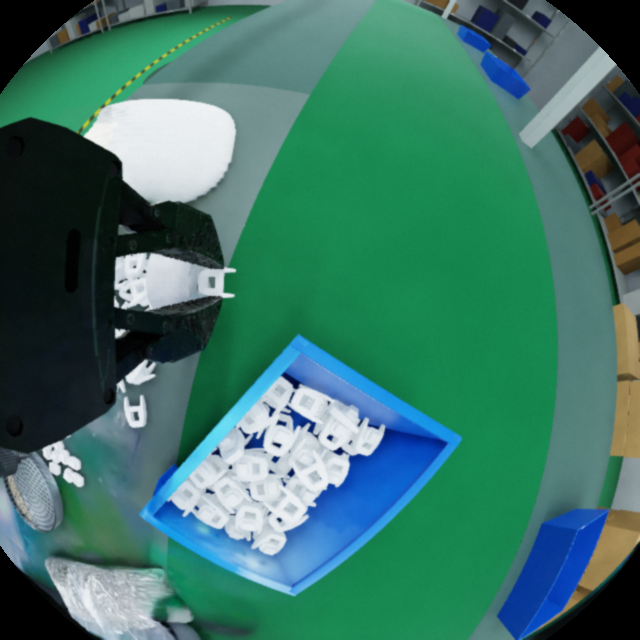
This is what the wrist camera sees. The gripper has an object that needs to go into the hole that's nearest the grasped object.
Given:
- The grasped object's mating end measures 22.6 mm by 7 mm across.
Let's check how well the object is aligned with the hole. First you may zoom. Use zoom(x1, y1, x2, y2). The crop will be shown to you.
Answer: zoom(160, 230, 260, 330)
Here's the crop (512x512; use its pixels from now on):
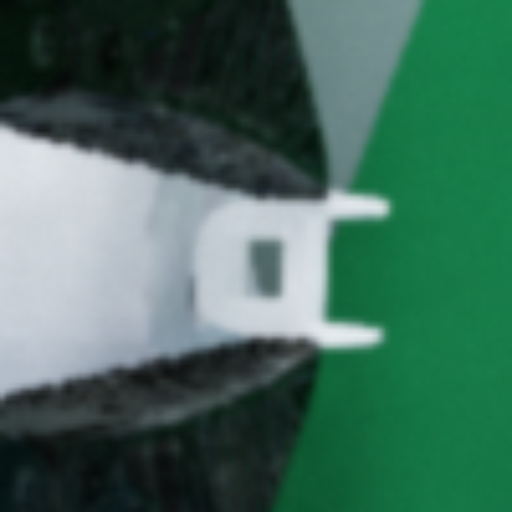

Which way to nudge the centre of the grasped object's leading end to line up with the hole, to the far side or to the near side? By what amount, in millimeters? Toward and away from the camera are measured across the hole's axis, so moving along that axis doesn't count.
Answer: Unclear from this view: somewhere between 1 mm to the far side and 14 mm to the far side. A closer look or another angle would help.

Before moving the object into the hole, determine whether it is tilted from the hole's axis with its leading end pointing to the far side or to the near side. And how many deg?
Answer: 16° to the far side

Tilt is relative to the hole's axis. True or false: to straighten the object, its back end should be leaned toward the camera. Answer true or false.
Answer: false

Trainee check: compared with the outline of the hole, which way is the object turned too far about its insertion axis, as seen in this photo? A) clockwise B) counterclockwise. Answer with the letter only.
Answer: B
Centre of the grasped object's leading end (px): (205, 267)
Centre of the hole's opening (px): (206, 247)
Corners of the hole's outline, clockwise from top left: (211, 158), (226, 186), (204, 335), (186, 314)
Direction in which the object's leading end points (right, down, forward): [-0.99, -0.07, 0.12]
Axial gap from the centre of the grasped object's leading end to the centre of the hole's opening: 4 mm
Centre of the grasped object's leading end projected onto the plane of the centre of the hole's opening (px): (183, 266)
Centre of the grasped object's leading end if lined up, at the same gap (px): (227, 248)
